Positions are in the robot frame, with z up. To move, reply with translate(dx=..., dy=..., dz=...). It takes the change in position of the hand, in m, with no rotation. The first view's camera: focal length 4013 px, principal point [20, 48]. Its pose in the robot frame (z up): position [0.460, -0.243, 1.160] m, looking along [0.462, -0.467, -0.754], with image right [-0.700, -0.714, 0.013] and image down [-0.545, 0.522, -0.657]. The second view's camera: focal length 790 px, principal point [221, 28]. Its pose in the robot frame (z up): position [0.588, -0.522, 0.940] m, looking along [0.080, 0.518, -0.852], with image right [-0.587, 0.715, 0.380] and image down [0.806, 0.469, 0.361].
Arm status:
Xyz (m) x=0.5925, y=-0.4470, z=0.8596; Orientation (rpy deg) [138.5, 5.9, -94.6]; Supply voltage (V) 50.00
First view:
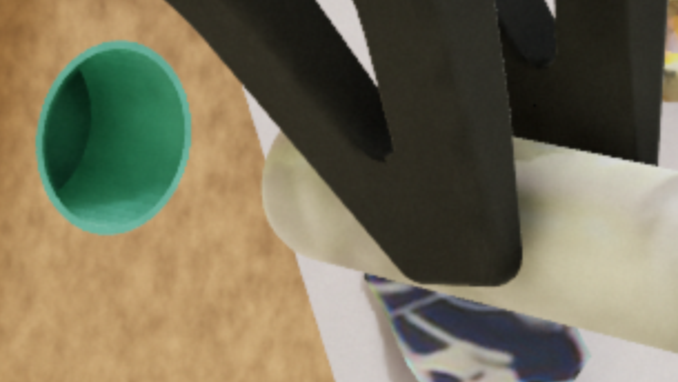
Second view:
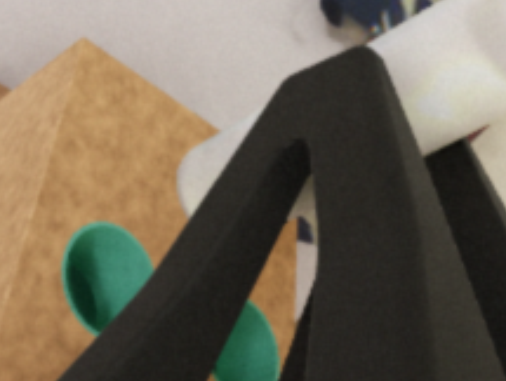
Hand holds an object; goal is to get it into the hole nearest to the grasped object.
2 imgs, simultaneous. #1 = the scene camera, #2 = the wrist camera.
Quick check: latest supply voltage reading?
50.00 V
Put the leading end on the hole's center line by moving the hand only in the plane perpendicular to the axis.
translate(dx=0.0018, dy=0.0032, dz=0.0027)
